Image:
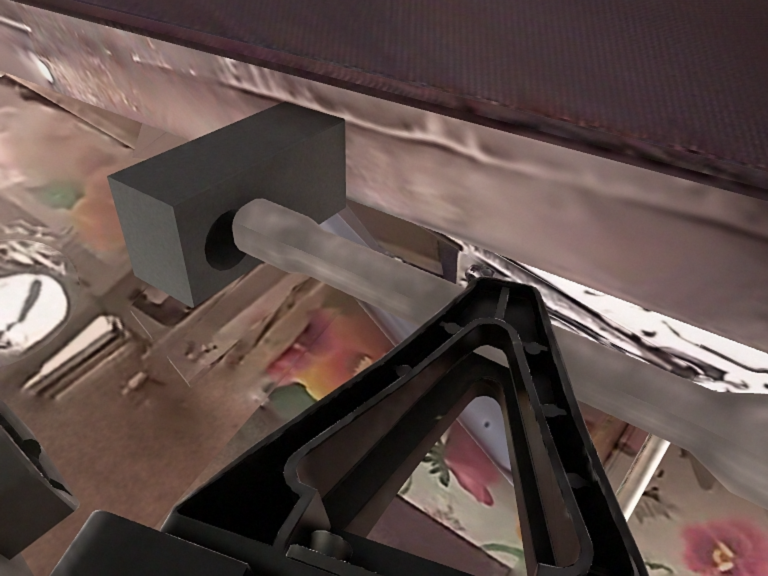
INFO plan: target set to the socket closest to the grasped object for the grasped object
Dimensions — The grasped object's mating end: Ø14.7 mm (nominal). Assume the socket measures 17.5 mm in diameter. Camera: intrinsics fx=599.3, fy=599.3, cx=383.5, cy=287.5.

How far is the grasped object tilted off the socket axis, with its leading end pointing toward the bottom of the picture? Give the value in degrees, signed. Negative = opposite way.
0

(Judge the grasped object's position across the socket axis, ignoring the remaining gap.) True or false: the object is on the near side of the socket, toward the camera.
True

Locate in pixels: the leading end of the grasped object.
(246, 222)

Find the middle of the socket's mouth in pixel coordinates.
(230, 240)

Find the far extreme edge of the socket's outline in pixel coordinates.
(249, 248)

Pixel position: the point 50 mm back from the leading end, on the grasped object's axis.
(405, 292)

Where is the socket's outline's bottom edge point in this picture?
(216, 270)

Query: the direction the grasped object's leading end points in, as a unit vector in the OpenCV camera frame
[-0.82, -0.36, 0.43]

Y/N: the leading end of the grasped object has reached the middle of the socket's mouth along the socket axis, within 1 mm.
no

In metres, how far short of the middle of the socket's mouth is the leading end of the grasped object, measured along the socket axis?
0.0044 m

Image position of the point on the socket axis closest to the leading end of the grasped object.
(241, 245)

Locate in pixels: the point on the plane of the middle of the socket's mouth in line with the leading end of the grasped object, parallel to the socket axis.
(234, 216)

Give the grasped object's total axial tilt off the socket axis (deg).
0°
